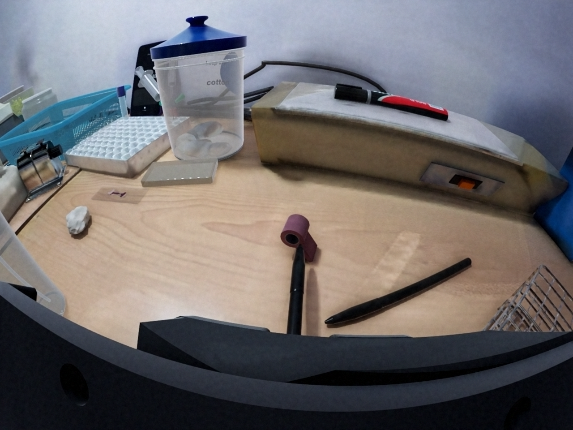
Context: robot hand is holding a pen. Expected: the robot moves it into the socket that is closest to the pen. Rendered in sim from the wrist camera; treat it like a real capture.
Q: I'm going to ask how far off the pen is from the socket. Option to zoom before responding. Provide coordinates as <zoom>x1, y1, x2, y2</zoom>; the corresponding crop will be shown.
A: <zoom>240, 210, 340, 310</zoom>
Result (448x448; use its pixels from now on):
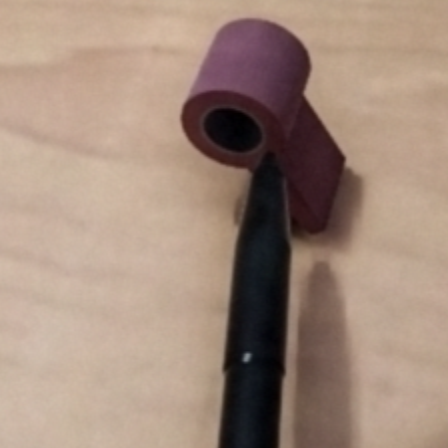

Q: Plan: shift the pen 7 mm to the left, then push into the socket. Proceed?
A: Not yet. Swing the pen's rear end 11 deg to the left and 6 deg away from the viewer, pivoting on its leading end. Then make that move, and push it straight in.

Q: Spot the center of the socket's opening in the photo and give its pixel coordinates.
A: (232, 130)

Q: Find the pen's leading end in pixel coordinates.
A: (269, 154)

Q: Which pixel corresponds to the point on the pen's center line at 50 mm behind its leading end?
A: (252, 431)

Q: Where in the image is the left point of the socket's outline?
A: (203, 119)

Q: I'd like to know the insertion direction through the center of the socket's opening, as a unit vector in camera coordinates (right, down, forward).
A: [0.29, -0.63, 0.73]

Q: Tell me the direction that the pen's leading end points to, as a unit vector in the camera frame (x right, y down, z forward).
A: [0.08, -0.60, 0.79]

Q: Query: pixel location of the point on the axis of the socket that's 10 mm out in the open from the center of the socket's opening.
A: (214, 176)

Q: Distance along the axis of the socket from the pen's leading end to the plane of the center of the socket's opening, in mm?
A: 2 mm

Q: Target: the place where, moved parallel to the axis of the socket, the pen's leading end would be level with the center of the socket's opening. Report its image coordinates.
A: (272, 145)

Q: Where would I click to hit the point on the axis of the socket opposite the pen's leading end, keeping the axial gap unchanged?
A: (228, 140)

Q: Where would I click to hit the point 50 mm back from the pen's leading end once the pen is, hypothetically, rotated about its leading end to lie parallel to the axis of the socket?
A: (168, 430)
